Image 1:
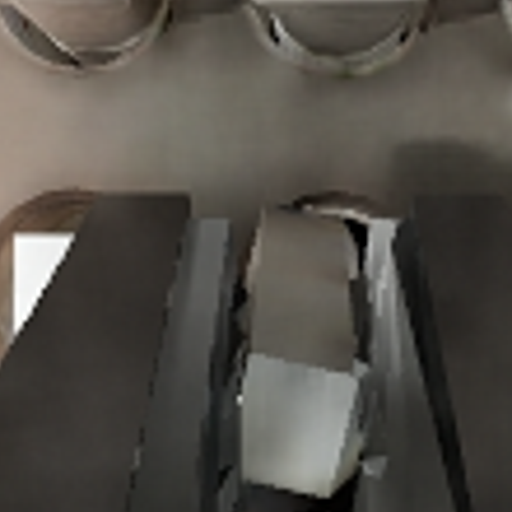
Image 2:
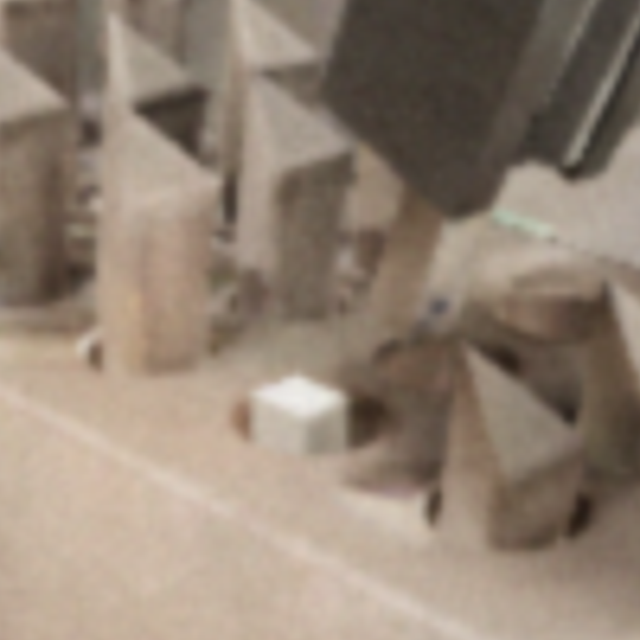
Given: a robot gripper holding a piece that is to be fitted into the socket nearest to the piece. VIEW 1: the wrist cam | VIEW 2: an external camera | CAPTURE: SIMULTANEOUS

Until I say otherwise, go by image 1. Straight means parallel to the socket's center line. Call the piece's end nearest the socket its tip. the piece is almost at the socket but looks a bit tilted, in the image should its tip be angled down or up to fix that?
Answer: its tip should be angled down.
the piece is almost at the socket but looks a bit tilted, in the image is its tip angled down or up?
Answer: its tip is angled up.
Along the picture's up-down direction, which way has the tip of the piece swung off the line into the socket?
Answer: Upward
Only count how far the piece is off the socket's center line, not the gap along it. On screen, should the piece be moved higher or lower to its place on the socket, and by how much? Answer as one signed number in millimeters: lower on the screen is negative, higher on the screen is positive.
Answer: -2.3 mm
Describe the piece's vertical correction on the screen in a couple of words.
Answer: Move it down
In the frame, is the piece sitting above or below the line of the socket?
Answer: Above
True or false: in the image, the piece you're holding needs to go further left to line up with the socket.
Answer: False
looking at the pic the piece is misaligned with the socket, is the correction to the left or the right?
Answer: to the right
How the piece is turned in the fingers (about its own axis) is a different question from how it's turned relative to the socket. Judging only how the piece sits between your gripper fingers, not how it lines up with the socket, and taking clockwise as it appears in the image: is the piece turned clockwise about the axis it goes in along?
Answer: Yes
